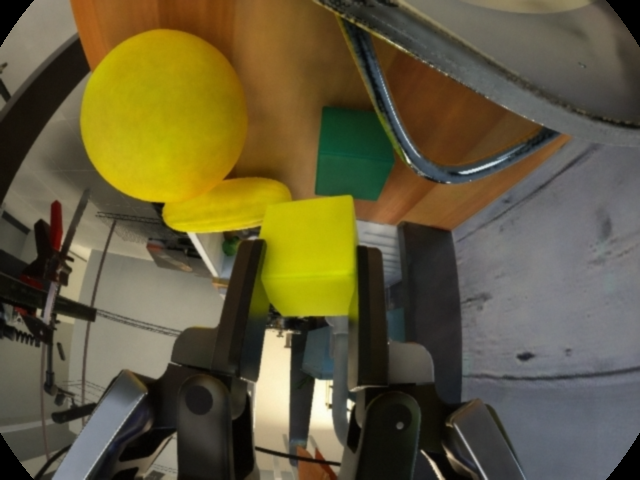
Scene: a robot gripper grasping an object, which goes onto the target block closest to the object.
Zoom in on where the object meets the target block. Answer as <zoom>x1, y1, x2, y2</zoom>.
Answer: <zoom>200, 60, 480, 340</zoom>
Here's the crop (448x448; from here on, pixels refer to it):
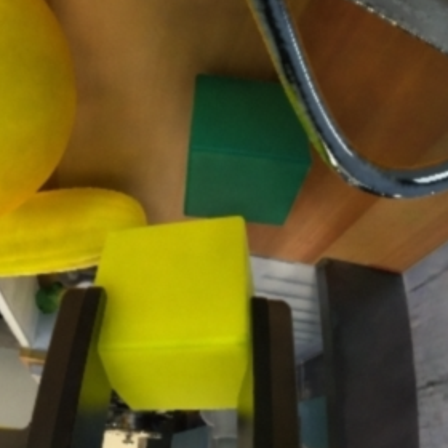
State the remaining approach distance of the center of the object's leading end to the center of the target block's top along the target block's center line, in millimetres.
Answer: 21.8 mm
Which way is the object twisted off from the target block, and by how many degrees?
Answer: Counterclockwise, 16.0°
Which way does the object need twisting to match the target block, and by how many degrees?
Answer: Clockwise, 16.0°
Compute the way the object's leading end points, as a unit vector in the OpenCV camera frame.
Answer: [0.06, -0.79, 0.61]
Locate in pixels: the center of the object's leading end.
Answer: (187, 266)
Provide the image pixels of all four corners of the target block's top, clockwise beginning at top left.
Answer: (187, 147), (314, 162), (284, 228), (182, 218)
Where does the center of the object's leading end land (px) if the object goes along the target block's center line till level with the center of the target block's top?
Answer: (193, 191)
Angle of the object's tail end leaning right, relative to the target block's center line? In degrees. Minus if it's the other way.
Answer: 0.7
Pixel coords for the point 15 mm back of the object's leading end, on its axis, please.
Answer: (182, 321)
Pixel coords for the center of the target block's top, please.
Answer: (242, 192)
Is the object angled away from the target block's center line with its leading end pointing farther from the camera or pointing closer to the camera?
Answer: farther
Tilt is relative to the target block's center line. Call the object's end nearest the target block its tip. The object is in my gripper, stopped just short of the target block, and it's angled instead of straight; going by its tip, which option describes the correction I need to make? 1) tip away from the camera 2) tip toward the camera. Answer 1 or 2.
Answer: 2
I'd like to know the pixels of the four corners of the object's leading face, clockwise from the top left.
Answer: (106, 229), (243, 212), (256, 299), (145, 307)
